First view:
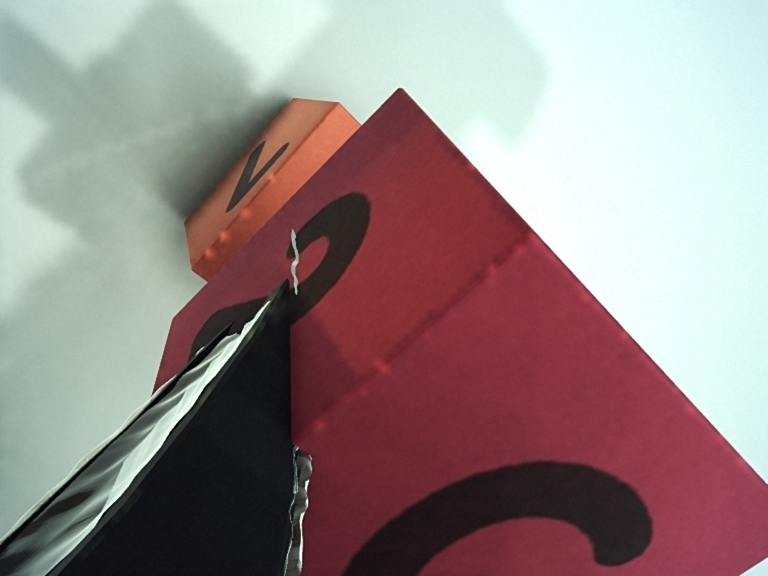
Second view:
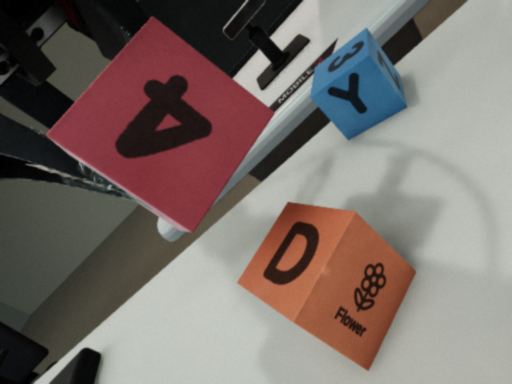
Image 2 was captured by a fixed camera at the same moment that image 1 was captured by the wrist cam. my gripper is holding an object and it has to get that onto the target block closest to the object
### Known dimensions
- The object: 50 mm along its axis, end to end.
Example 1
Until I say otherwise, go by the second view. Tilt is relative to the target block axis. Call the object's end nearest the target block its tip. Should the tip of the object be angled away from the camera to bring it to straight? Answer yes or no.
yes
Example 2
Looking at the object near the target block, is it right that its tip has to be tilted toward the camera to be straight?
No
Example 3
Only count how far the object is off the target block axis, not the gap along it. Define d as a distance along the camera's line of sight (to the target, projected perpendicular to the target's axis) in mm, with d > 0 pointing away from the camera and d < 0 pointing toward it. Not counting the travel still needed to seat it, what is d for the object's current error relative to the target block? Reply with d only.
1.6
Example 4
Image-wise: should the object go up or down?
Down
